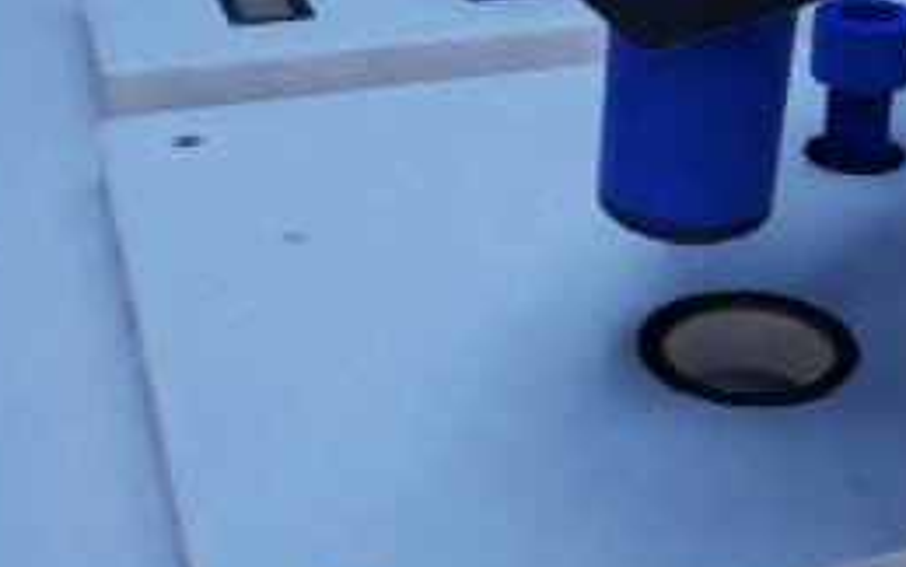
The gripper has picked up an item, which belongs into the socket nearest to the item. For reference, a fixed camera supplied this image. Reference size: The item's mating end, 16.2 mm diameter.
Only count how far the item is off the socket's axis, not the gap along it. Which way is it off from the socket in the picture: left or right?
Left

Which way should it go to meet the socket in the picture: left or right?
Right

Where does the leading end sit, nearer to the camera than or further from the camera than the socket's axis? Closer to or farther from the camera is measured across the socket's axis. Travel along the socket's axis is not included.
Nearer

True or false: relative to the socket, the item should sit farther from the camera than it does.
True

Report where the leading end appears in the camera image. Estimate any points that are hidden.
(684, 201)

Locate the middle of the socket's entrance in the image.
(749, 345)

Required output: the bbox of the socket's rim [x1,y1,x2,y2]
[662, 302, 835, 393]

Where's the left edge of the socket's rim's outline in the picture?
(662, 341)

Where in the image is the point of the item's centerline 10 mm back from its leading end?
(694, 104)

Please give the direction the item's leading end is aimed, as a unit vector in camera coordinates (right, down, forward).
[-0.10, 0.86, 0.50]

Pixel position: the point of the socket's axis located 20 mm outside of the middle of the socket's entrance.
(760, 161)

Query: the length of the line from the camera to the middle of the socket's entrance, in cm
15.8 cm

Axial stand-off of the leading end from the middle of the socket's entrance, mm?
17.4 mm

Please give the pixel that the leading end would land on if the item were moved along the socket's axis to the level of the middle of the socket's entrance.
(678, 363)

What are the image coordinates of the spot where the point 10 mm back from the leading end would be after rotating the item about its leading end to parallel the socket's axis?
(688, 100)

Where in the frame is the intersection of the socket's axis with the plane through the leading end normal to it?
(759, 187)
